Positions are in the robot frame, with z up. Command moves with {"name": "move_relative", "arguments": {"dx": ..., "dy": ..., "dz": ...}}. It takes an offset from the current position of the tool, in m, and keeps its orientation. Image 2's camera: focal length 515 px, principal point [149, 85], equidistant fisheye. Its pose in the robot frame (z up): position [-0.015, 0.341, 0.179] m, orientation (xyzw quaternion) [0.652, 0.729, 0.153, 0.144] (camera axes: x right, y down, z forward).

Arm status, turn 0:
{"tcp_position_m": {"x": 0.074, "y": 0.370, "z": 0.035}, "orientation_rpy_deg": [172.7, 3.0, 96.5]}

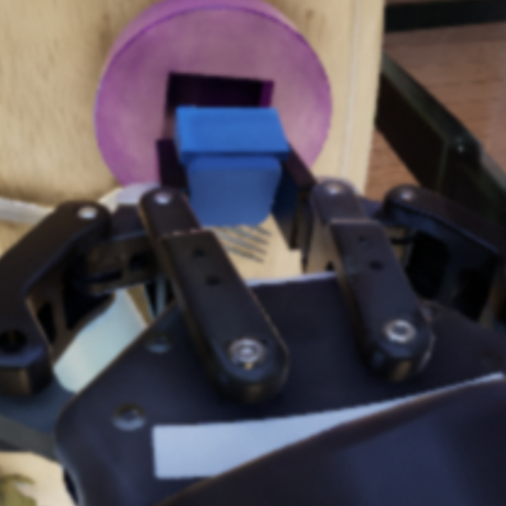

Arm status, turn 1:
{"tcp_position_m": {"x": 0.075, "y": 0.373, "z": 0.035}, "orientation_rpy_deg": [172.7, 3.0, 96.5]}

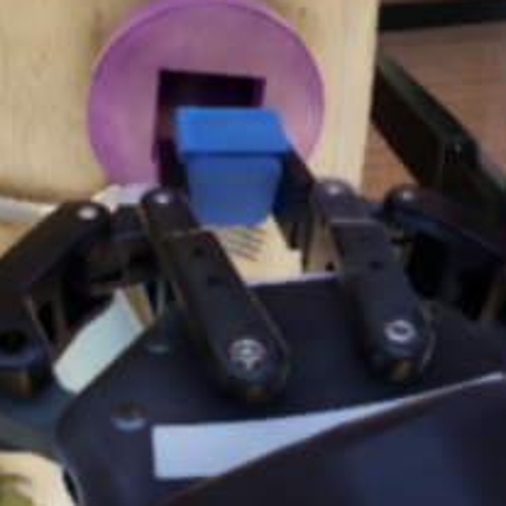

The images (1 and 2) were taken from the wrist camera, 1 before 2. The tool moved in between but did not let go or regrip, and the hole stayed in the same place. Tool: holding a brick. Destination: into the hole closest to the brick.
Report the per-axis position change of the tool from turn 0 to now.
{"x": 0.001, "y": 0.003, "z": 0.000}
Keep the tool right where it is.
{"name": "move_relative", "arguments": {"dx": 0.000, "dy": 0.000, "dz": 0.000}}
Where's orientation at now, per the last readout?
[172.7, 3.0, 96.5]
